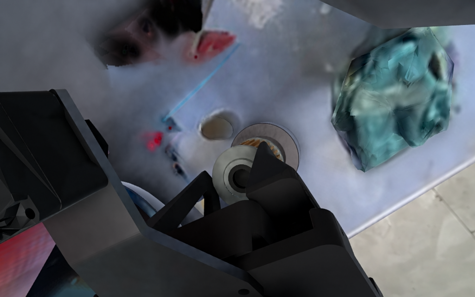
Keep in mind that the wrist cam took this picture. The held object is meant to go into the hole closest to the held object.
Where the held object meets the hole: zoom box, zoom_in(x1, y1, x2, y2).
zoom_in(220, 90, 320, 190)
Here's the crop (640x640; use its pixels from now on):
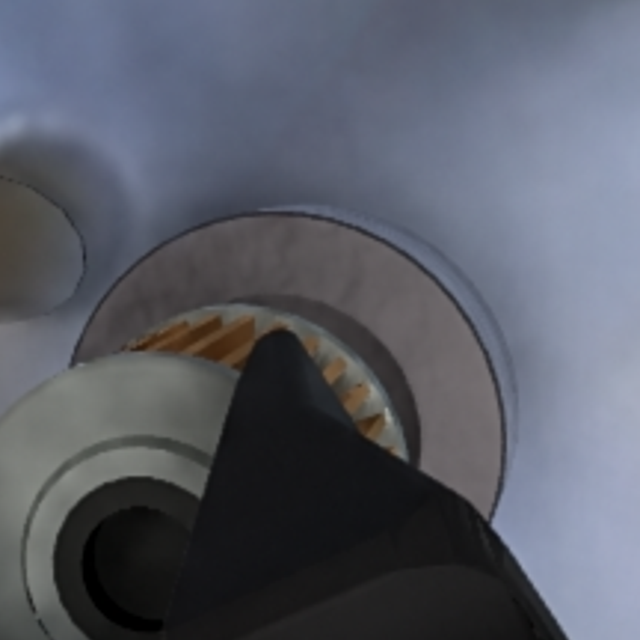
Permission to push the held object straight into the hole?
No. Move the held object 4.0 mm left and 3.0 mm toward the bottom of the picture. Then guide it straight in.
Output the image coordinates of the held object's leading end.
(238, 473)
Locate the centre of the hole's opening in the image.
(274, 439)
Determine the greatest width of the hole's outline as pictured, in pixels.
293
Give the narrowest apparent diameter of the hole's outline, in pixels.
281
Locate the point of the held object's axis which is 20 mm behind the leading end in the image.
(205, 506)
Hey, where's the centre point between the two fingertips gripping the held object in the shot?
(111, 471)
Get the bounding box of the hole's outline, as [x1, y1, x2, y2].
[135, 294, 420, 582]
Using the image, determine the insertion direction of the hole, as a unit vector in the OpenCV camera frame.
[0.28, -0.12, 0.95]
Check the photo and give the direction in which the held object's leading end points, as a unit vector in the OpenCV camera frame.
[0.26, -0.14, 0.95]
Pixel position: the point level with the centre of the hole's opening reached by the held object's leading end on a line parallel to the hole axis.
(301, 421)
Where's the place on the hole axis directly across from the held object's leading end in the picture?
(207, 494)
